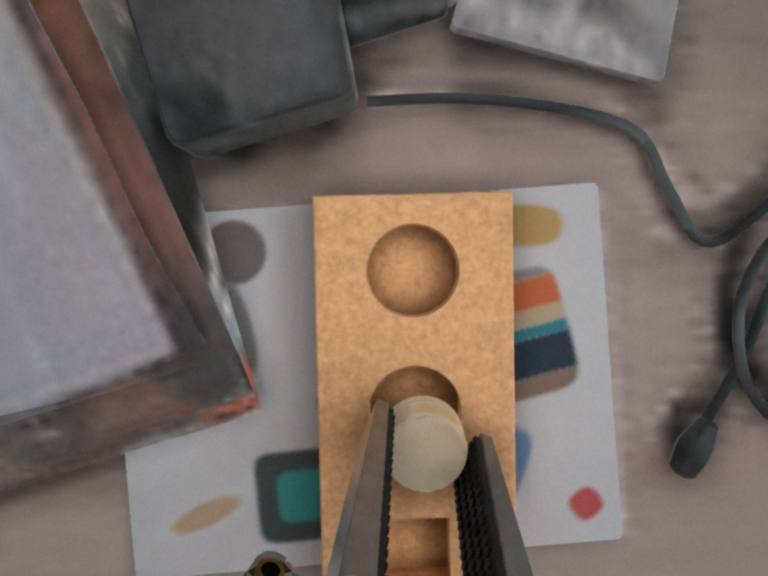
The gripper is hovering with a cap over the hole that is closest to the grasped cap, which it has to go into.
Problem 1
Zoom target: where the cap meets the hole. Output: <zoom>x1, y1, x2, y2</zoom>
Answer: <zoom>300, 320, 520, 540</zoom>
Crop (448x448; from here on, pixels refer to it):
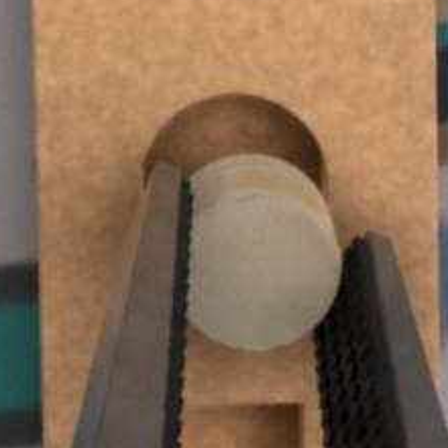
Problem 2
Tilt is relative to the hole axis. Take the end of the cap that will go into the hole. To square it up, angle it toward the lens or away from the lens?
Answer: Away from the lens
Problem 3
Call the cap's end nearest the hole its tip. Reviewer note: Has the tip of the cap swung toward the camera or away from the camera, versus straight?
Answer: The tip has swung 8° toward the camera.
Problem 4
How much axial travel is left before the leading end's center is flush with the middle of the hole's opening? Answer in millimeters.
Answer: Unclear when looking along the axis: probably 0 to 19 mm. A side view would help.
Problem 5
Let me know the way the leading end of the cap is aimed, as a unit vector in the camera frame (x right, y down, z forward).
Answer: [-0.03, -0.17, 0.99]
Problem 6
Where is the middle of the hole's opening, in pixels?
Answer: [234, 187]
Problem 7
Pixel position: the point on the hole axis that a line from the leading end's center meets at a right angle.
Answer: [235, 192]
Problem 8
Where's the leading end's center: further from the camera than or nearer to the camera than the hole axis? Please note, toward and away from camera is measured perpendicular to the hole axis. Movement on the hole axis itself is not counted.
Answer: Further
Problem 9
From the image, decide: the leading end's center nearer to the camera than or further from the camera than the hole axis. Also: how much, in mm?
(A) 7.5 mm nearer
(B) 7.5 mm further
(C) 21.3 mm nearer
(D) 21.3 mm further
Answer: B
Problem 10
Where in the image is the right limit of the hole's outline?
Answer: [328, 171]
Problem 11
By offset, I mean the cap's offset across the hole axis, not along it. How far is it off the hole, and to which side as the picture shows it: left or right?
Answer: 1.1 mm to the right
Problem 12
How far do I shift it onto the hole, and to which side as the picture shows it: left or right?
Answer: 1.1 mm to the left
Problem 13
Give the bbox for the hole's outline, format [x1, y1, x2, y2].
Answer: [140, 93, 329, 280]
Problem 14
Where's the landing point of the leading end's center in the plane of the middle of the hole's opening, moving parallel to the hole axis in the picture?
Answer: [246, 225]
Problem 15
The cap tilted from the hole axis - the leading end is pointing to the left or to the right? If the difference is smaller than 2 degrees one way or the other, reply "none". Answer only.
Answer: none
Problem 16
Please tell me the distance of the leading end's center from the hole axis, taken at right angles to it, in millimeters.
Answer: 7.5
